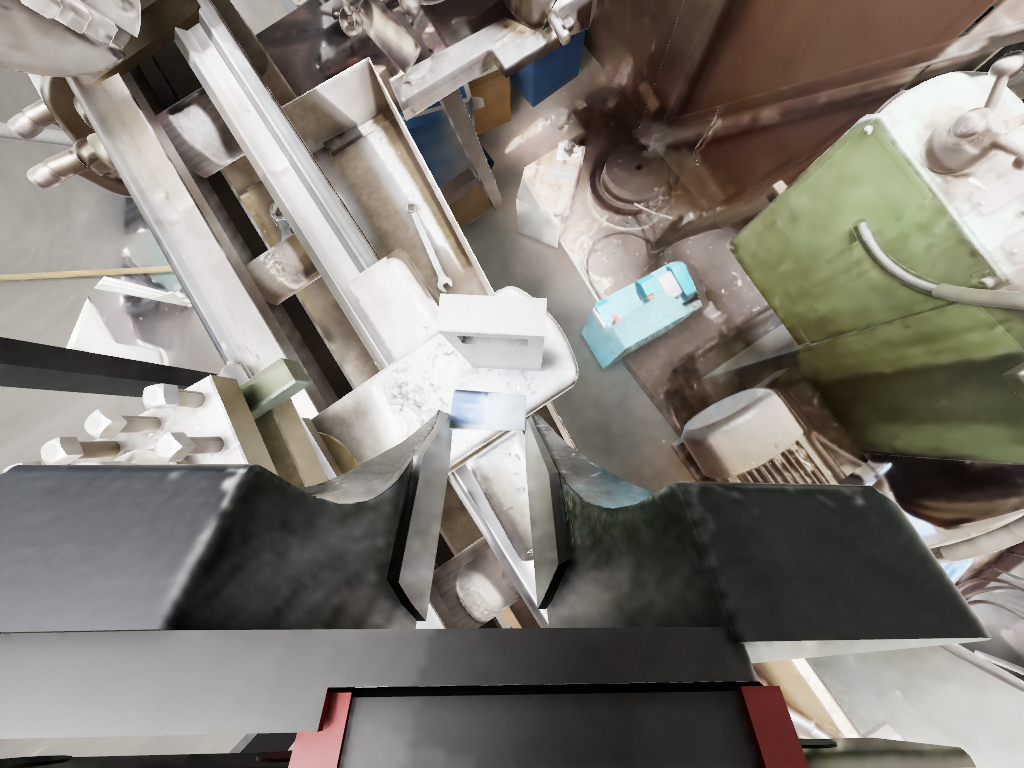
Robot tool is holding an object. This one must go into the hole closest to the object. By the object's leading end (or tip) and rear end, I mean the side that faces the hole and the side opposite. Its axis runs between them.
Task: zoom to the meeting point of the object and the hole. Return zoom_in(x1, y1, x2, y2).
zoom_in(360, 250, 560, 450)
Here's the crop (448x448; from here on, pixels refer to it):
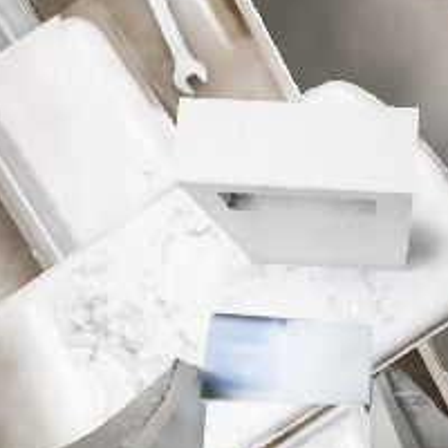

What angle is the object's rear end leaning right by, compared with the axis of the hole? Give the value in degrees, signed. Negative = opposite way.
0

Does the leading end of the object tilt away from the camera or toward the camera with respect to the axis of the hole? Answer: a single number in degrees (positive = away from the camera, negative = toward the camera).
-2

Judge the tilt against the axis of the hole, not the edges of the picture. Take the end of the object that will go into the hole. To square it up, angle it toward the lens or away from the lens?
Away from the lens

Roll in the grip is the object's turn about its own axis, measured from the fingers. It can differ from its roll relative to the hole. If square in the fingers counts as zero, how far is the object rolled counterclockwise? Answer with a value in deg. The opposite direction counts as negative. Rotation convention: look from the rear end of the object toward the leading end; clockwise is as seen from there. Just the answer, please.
-1

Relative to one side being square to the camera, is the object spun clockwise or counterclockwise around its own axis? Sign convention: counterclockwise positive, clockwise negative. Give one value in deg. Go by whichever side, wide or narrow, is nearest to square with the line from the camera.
0

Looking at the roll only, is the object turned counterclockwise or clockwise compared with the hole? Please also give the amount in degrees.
clockwise, 7°

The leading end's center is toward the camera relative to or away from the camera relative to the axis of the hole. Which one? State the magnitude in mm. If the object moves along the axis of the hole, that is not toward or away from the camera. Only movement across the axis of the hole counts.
toward, 11.3 mm

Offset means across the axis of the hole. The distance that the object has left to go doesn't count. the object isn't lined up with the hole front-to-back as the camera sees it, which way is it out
forward, toward the camera
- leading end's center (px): (290, 319)
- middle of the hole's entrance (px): (299, 205)
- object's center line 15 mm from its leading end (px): (284, 403)
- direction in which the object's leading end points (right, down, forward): [0.07, -0.99, 0.09]
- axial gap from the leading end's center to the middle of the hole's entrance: 23.6 mm
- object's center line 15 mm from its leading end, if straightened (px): (284, 404)
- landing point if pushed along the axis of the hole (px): (300, 191)
